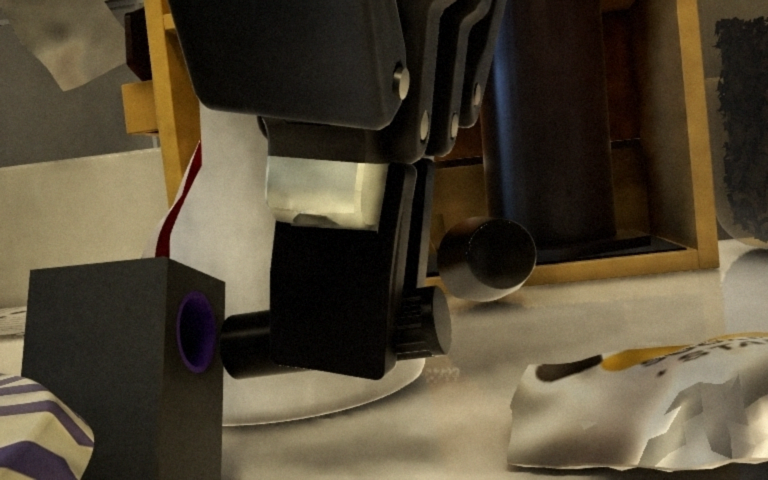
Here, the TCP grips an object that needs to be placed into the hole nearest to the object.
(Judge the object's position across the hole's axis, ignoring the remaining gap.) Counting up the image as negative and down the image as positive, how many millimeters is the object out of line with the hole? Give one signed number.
+4 mm
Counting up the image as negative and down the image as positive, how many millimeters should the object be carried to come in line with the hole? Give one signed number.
-4 mm
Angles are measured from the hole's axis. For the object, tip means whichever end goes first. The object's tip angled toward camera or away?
away
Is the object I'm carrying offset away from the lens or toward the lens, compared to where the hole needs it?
It's offset away from the lens.
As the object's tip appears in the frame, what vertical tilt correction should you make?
Tip tilted up
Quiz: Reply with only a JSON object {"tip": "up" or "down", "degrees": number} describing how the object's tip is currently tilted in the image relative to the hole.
{"tip": "down", "degrees": 3}
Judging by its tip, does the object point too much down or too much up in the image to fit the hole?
down
